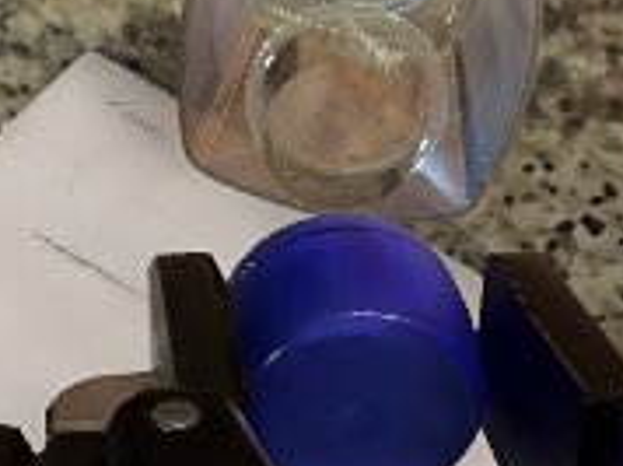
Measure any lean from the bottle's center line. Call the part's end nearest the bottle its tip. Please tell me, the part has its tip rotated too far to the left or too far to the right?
Too far to the left.
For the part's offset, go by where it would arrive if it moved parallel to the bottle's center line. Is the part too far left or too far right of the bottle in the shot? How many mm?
Right, 2.5 mm
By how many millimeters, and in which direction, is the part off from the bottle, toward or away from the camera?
10.6 mm away from the camera
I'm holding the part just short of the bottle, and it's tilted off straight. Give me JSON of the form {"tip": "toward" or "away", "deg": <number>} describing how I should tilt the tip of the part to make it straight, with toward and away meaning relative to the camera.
{"tip": "away", "deg": 9}
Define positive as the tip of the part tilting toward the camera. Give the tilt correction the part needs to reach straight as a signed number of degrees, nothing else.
-9
